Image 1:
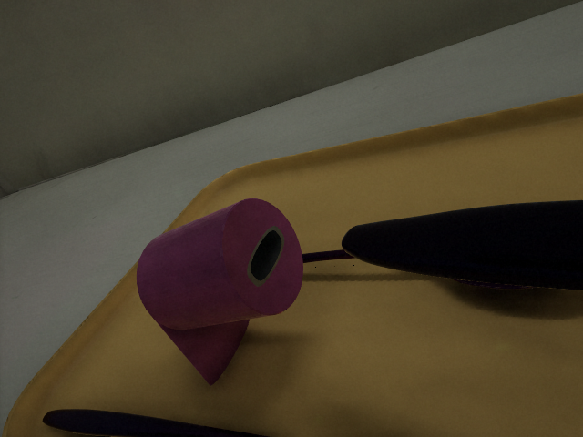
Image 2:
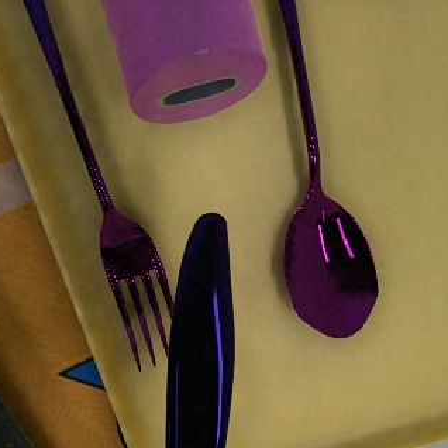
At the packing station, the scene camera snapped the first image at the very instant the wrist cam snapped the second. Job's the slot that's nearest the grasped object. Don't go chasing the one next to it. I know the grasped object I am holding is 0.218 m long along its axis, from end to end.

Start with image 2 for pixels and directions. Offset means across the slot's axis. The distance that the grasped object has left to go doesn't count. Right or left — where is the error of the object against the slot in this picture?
Left

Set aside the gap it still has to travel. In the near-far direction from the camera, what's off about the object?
It's too near the camera.

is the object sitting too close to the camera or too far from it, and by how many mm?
too close to the camera, 2 mm

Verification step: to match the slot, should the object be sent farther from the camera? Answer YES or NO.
YES

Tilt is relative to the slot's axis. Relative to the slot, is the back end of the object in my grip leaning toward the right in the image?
No
